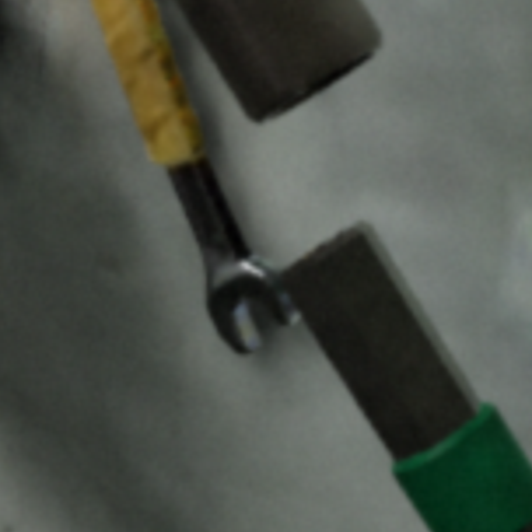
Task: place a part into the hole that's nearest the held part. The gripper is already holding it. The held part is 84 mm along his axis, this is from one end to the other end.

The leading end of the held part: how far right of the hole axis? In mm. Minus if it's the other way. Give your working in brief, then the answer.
Leading end at (321, 245), hole at (321, 85)
Gap along the axis ≈ 10.8 mm
Pushed straight in, it lands at (250, 135)
Its miss has a component of 86.8 px left
Scale that way ≈ 12.7 px/mm
Offset = 86.8 / 12.7 = 6.8 mm
Final answer: -6.8
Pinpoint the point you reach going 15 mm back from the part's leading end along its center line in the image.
(417, 397)
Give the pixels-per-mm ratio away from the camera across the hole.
1.0
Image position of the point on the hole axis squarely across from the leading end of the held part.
(393, 199)
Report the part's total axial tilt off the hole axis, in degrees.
1
